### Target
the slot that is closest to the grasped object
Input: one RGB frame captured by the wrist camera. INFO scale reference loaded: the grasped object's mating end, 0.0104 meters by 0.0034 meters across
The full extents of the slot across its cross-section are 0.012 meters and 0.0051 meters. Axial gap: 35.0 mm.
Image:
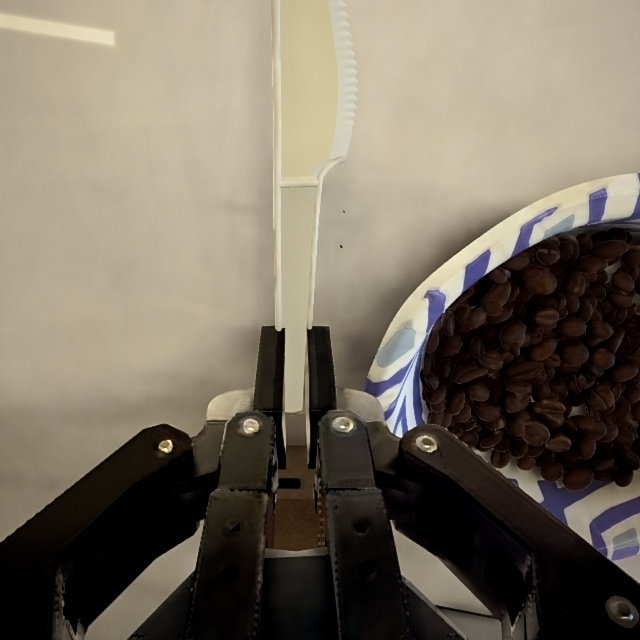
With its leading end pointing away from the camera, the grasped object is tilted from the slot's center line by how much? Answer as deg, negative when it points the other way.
8
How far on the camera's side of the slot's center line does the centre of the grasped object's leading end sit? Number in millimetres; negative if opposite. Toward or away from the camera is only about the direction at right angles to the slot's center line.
3.8
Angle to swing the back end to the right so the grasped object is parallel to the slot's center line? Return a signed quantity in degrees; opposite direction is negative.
1
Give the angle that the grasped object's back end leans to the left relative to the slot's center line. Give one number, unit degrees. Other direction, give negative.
1
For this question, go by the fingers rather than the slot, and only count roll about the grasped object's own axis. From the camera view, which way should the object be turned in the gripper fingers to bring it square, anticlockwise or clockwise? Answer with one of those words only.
clockwise
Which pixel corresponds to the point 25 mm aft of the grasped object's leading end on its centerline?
[293, 356]
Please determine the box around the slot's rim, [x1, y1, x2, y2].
[267, 478, 300, 488]
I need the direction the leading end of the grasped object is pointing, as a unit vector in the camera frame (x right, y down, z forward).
[-0.04, 0.79, 0.61]
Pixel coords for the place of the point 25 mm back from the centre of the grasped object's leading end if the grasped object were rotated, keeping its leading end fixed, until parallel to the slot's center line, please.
[295, 349]
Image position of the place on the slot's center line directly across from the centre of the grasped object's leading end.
[287, 406]
